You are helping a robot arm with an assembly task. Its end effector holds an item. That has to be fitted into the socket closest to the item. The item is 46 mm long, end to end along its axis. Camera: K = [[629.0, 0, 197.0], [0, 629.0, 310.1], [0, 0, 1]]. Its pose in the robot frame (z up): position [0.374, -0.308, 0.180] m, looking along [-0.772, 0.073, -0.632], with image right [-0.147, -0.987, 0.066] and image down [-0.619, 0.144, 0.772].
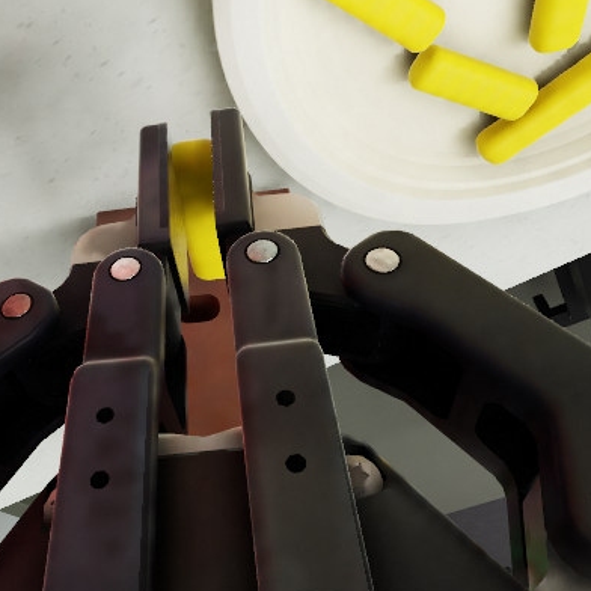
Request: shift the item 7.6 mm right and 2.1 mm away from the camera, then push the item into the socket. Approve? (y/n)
No. That move goes the wrong way. Swing the item's rear end 9° away from the camera, pivoting on its leading end. Move the item 7.6 mm left and 2.1 mm away from the camera. Then guide it straight in.
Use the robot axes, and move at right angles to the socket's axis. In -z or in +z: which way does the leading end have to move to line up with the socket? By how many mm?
1.5 mm -z
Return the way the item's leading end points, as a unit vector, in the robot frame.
[-0.99, -0.01, -0.15]
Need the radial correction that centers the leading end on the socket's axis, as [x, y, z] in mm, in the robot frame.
[0.0, 7.8, -1.5]
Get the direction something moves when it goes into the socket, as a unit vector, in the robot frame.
[-1.00, 0.00, 0.00]
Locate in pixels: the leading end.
(216, 269)
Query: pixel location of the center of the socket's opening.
(197, 308)
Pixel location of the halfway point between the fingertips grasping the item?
(194, 155)
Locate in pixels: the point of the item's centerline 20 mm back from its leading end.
(207, 224)
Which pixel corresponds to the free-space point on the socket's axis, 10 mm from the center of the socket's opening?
(192, 286)
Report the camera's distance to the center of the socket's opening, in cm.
18.7 cm
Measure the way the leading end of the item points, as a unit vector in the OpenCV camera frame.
[0.14, 0.50, 0.86]
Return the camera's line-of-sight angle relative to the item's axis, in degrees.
34
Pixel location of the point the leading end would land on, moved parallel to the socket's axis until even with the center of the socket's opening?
(223, 308)
